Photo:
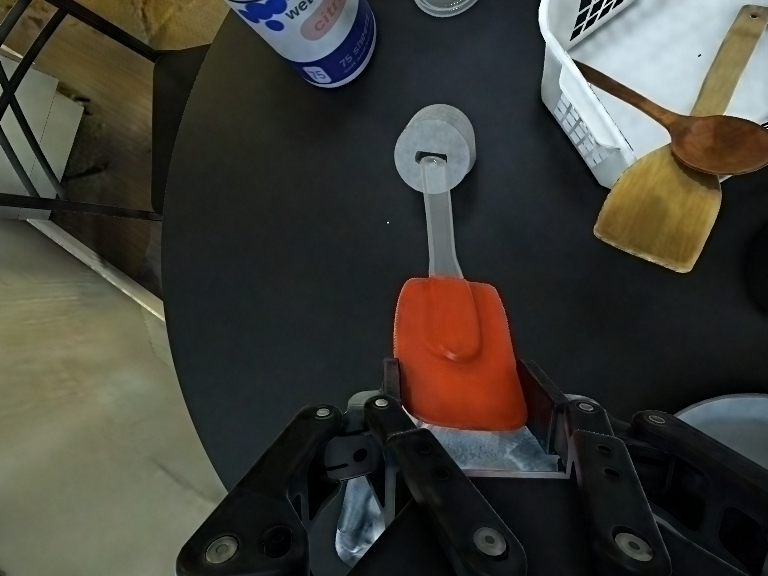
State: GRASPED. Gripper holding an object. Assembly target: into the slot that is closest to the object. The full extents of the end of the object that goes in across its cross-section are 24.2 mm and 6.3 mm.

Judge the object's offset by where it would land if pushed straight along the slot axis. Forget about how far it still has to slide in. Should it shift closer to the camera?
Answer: No
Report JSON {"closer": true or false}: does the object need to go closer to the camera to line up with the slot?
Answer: {"closer": false}
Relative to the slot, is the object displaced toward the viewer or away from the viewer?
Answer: Toward the viewer
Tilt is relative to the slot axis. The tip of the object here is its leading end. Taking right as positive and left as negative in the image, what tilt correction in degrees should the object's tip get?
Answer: 13°
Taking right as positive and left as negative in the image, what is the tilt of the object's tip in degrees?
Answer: -13°
